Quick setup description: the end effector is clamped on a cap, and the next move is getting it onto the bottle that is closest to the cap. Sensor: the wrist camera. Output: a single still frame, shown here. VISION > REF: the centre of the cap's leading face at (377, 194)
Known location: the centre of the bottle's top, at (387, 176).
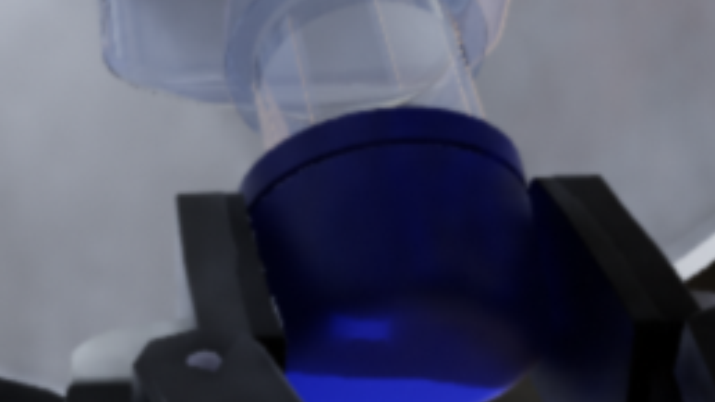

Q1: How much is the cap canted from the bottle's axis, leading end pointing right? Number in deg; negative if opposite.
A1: 4
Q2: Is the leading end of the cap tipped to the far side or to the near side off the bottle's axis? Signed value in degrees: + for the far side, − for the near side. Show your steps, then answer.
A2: If it were straight, the cap would be seen about 47° from end-on
It's seen about 57° from end-on
Its rear end leans 57 - 47 = 10° to the far side, so its leading end points to the near side
Answer: -10
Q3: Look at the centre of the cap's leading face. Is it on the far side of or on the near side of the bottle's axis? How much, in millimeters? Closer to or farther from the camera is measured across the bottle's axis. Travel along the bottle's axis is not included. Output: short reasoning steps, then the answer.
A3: Leading end at (377, 194), bottle at (387, 176)
Gap along the axis ≈ 5.3 mm
Pushed straight on, it lands at (369, 161)
Its miss has a component of 18.6 px to the near side
Scale that way ≈ 6.12 px/mm
Offset = 18.6 / 6.12 = 3.0 mm
Answer: 3.0 mm to the near side
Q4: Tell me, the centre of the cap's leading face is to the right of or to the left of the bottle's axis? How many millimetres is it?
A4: 1.5 mm left
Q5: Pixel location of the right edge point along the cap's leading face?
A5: (522, 165)
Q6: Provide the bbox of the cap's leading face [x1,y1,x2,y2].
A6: [235, 106, 521, 270]
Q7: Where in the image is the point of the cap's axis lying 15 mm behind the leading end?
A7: (397, 312)
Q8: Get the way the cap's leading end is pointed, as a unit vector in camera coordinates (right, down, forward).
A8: [-0.06, -0.86, 0.50]
